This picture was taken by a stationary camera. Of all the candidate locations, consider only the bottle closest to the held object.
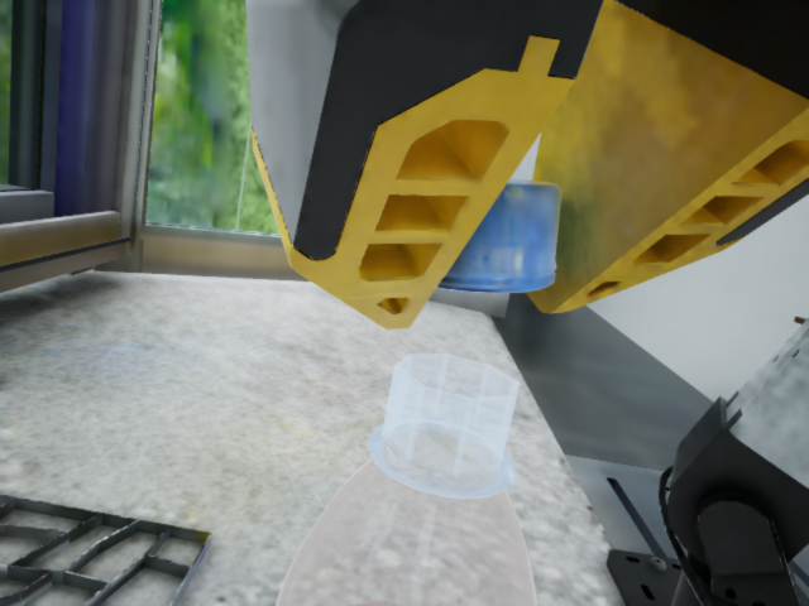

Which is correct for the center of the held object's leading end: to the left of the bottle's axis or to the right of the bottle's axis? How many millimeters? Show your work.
Bottom at [472, 275], bottle at [458, 374]
Gap along the axis ≈ 20.8 mm
Pushed straight on, it lands at [453, 371]
Its miss has a component of 5.4 px left
Scale that way ≈ 4.84 px/mm
Offset = 5.4 / 4.84 = 1.1 mm
Answer: left, 1.1 mm

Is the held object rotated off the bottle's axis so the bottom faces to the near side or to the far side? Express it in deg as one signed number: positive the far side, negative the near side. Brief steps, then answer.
If it were straight, the held object would be seen about 81° from end-on
It's seen about 79° from end-on
Its back end leans 81 - 79 = 2° to the near side, so its bottom points to the far side
Answer: 2

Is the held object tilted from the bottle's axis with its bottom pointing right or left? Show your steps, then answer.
Bottom at [472, 275]
10 mm back along its center line: [476, 225]
If it were straight, that would be at [482, 225]
The difference has a component of 5.8 px left
At about 5.09 px/mm, that's 5.8 / 5.09 = 1.1 mm
Its back end leans asin(1.1 / 10) = 6° that way, so its bottom points right
Answer: right

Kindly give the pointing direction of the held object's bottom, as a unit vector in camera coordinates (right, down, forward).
[-0.05, 0.97, 0.25]

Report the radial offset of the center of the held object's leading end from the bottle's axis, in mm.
1.9 mm
